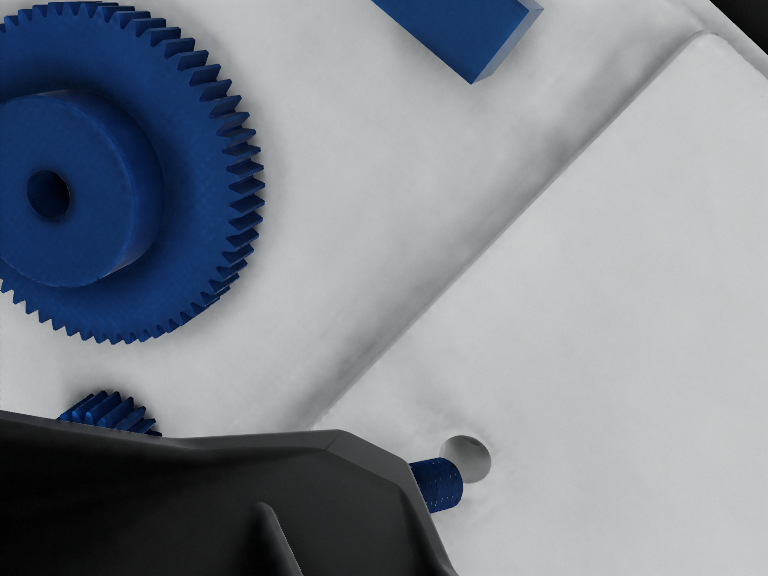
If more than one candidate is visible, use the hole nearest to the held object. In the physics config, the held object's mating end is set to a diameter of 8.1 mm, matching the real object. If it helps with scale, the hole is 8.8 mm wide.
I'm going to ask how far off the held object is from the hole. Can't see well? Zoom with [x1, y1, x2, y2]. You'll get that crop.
[370, 360, 540, 530]
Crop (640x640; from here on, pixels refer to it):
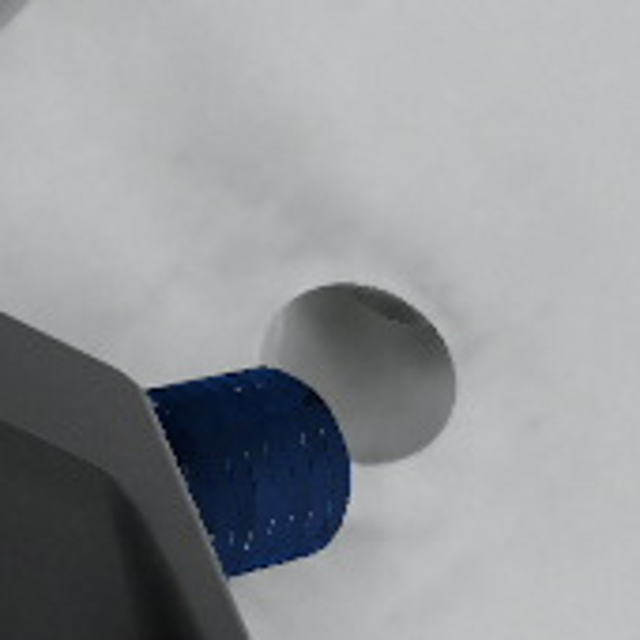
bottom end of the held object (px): (274, 463)
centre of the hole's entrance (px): (355, 376)
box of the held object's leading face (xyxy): [198, 366, 353, 560]
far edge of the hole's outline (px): (320, 453)
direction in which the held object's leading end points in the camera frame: [0.66, 0.02, 0.75]
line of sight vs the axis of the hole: 31°

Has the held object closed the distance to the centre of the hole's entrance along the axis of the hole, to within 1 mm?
no
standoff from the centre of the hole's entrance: 1.11 cm
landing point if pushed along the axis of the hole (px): (330, 340)
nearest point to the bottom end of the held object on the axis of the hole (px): (301, 501)

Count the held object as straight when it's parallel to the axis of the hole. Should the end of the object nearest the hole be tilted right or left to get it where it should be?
left

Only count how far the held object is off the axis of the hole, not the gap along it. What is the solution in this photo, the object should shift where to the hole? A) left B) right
B

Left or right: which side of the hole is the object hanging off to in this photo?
left

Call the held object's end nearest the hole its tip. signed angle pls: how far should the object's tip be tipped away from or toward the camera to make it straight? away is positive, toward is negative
-7°

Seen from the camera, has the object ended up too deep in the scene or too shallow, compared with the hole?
Too shallow
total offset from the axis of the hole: 0.20 cm
